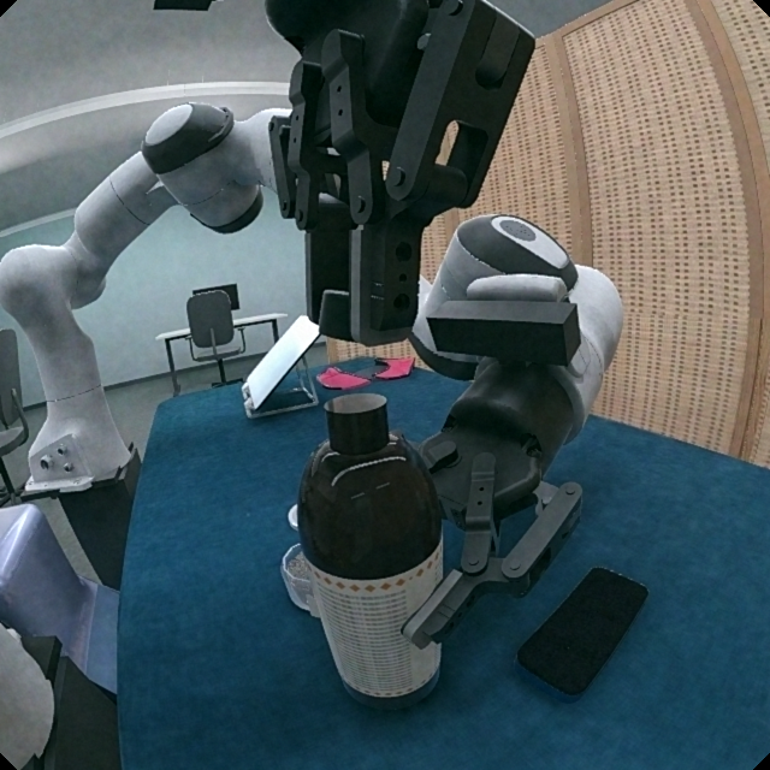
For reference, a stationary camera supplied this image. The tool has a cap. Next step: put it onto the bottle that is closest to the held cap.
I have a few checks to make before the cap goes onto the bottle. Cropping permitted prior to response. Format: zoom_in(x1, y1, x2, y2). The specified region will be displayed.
zoom_in(290, 280, 430, 420)
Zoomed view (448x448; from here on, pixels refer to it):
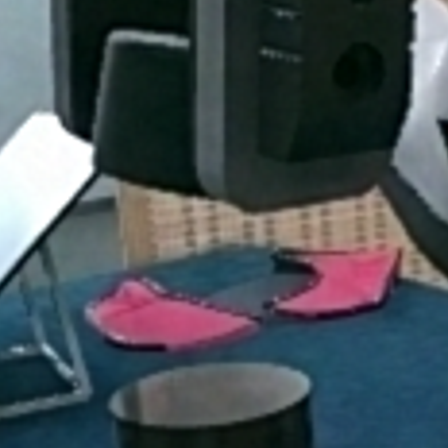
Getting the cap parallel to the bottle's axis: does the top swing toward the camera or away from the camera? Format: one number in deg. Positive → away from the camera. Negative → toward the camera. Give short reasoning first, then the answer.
If it were straight, the cap would be seen about 83° from end-on
It's seen about 81° from end-on
Its top leans 83 - 81 = 2° toward the camera, so its lower end points away from the camera
=> +2
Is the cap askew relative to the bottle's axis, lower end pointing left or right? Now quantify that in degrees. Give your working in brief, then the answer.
Lower end at (206, 180)
10 mm back along its center line: (220, 96)
If it were straight, that would be at (198, 96)
The difference has a component of 21.8 px right
At about 8.59 px/mm, that's 21.8 / 8.59 = 2.5 mm
Its top leans asin(2.5 / 10) = 14° that way, so its lower end points left
=> left, 14°
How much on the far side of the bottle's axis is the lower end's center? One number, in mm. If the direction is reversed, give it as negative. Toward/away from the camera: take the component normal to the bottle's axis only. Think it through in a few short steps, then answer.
Lower end at (206, 180), bottle at (209, 391)
Gap along the axis ≈ 24.7 mm
Pushed straight on, it lands at (228, 380)
Its miss has a component of 9.1 px away from the camera
Scale that way ≈ 2.48 px/mm
Offset = 9.1 / 2.48 = 3.7 mm
=> +3.7
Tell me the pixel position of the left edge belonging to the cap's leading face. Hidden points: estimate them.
(89, 163)
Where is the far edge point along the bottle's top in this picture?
(207, 363)
